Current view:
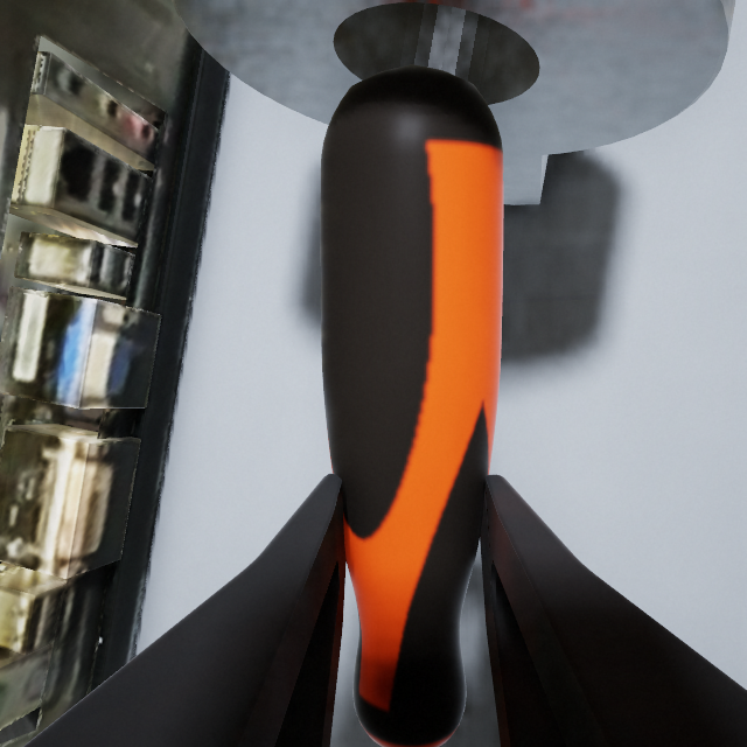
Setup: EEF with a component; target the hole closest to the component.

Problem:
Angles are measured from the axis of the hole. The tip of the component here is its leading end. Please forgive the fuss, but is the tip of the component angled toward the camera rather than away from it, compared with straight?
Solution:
Yes
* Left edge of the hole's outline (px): (333, 44)
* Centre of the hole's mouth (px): (435, 62)
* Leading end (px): (411, 64)

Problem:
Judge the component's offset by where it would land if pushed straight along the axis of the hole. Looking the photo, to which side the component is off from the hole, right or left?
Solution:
Left

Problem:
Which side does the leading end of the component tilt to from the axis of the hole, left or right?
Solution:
Left

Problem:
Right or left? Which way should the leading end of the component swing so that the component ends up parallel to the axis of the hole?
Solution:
Right
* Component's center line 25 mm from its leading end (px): (411, 225)
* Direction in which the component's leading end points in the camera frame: [-0.01, -0.99, -0.17]
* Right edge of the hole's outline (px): (536, 79)

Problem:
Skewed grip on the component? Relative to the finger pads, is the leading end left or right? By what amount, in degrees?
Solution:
0°

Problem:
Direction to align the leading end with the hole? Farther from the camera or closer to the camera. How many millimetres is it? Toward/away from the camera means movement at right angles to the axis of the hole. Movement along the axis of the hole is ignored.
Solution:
0.1 mm closer

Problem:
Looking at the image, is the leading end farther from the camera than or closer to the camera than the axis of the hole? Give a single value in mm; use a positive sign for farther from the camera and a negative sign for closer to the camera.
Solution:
0.1
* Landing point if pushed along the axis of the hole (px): (412, 58)
